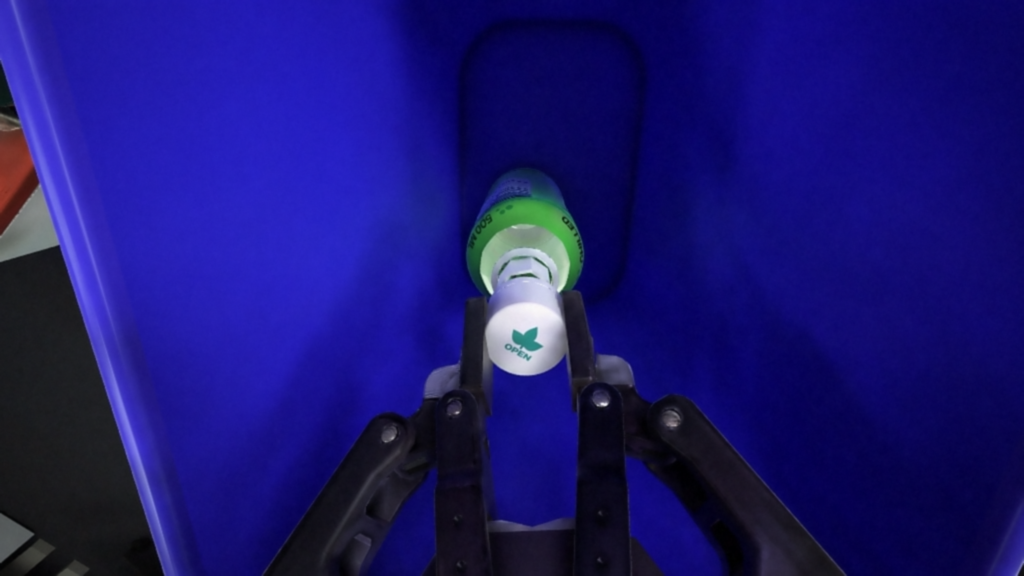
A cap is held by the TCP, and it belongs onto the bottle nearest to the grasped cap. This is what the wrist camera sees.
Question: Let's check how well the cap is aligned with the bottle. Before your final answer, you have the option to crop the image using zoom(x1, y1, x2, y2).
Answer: zoom(490, 220, 620, 350)
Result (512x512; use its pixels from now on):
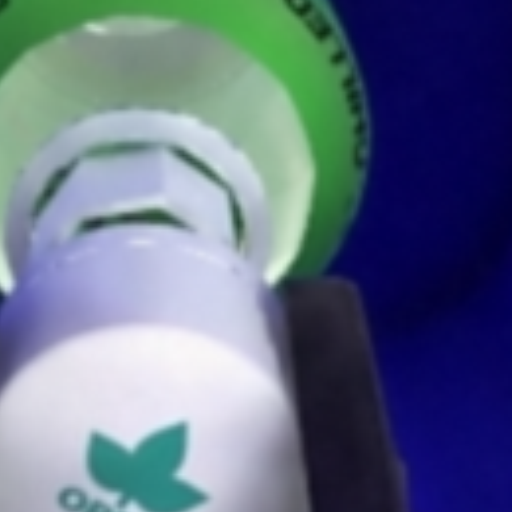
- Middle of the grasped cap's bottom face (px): (141, 361)
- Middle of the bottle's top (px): (137, 298)
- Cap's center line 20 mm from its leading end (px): (141, 473)
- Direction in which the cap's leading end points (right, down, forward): [0.03, -0.43, 0.90]
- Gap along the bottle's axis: 20 mm
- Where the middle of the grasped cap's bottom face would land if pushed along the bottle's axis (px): (140, 283)
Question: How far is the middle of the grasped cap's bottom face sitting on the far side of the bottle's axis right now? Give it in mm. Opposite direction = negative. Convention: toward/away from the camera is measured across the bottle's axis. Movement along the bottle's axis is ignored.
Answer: -2
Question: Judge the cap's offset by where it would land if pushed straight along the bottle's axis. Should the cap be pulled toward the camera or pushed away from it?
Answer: pushed
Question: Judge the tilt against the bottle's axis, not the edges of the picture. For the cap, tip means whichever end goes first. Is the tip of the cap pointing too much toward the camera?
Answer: Yes
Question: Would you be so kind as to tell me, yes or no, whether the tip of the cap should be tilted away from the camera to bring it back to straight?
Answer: Yes
